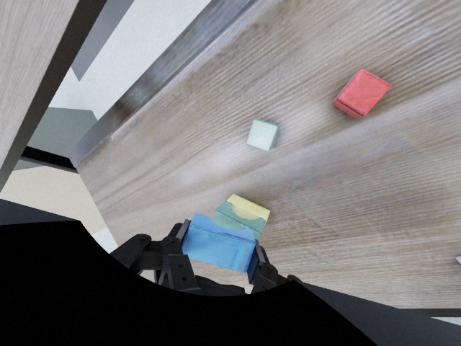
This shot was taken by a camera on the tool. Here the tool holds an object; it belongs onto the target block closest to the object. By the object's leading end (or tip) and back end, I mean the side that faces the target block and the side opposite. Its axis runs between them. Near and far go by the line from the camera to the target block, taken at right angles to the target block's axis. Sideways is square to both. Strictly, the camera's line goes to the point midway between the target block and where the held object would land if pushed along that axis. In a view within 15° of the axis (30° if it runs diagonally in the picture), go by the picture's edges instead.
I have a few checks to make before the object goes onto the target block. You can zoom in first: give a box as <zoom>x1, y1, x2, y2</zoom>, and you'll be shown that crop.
<zoom>160, 180, 280, 300</zoom>
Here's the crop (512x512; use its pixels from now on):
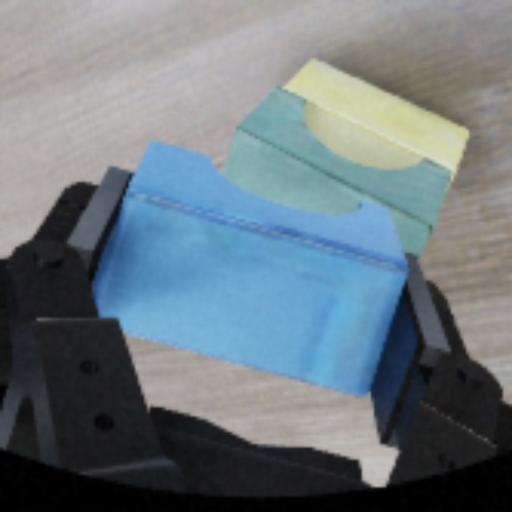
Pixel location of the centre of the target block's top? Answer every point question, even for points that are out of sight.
(314, 215)
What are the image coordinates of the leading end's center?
(253, 230)
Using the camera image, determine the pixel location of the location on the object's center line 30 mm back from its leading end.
(251, 296)
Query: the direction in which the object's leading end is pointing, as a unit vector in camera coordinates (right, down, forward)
[-0.05, -0.08, 1.00]
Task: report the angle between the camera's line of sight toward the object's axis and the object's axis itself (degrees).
25 degrees
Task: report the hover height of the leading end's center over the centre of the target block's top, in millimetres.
27 mm
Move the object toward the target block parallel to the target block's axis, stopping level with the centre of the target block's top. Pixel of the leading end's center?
(294, 175)
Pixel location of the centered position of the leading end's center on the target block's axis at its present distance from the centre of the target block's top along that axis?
(275, 276)
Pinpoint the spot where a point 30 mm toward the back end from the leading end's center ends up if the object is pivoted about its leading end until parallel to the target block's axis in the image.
(190, 313)
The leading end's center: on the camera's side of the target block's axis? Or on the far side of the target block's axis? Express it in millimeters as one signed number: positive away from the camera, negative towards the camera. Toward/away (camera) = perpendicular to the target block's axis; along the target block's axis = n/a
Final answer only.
-7
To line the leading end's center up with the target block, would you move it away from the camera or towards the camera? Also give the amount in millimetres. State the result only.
Away, 7 mm
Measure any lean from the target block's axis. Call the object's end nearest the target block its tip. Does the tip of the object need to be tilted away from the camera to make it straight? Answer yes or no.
no
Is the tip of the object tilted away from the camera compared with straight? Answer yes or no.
yes
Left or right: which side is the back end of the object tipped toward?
Right
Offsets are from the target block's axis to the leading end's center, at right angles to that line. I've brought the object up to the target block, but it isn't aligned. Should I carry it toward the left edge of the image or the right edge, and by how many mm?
The right edge, 11 mm
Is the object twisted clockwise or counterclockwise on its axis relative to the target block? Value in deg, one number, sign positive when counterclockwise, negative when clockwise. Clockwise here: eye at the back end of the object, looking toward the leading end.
2
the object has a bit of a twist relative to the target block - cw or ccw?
ccw
